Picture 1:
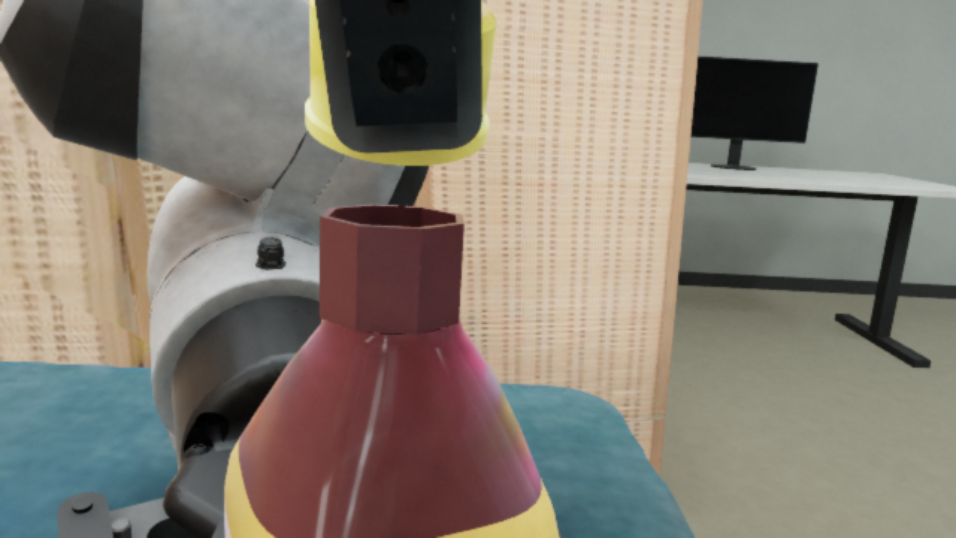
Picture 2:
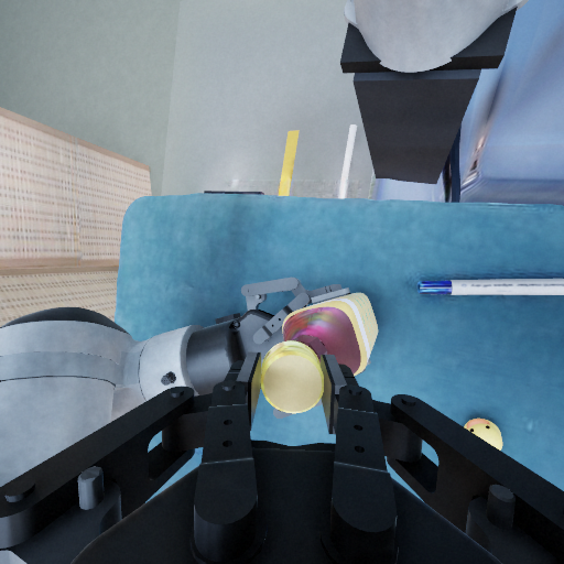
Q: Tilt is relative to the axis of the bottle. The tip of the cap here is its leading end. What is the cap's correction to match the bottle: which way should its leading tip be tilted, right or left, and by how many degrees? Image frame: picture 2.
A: Right, 21 degrees
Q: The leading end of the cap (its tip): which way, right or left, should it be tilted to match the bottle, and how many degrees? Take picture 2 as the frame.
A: Right, 21°
